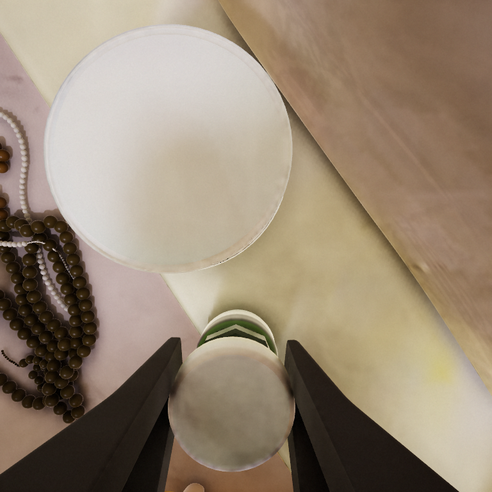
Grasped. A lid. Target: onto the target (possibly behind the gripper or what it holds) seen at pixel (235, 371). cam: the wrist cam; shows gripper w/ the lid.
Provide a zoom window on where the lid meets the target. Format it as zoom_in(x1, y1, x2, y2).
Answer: zoom_in(120, 290, 310, 480)
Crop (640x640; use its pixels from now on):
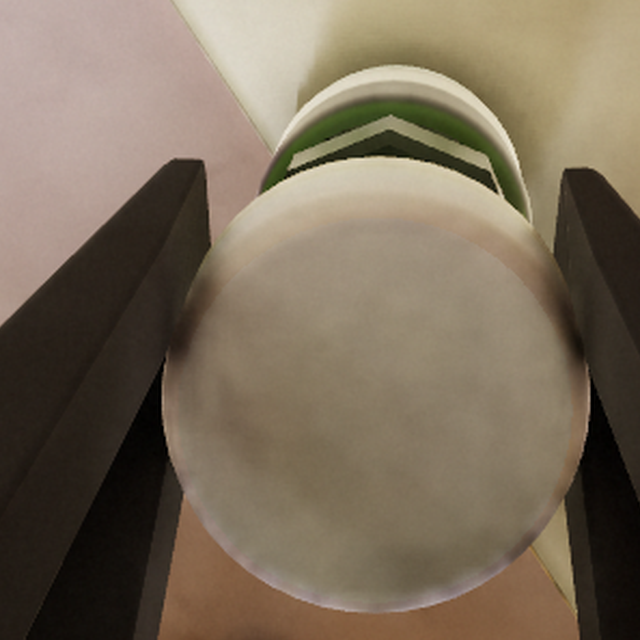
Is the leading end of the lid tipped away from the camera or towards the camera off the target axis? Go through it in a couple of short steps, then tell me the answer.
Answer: Leading end at x=379, y=352
10 mm back along its center line: x=375, y=418
If it were straight, that would be at x=374, y=410
The difference has a component of 8.7 px away from the camera
At about 13.67 px/mm, that's 8.7 / 13.67 = 0.6 mm
Its rear end leans asin(0.6 / 10) = 3° that way, so its leading end points towards the camera
Answer: towards
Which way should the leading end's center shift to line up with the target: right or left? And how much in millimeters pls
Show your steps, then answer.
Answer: Leading end at x=379, y=352, target at x=388, y=272
Gap along the axis ≈ 17.5 mm
Pushed straight on, it lands at x=386, y=276
Its miss has a component of 2.0 px left
Scale that way ≈ 10.39 px/mm
Offset = 2.0 / 10.39 = 0.2 mm
Answer: right, 0.2 mm
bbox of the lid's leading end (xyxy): [179, 155, 578, 545]
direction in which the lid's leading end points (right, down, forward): [-0.01, -0.07, 1.00]
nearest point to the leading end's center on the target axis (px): x=382, y=348
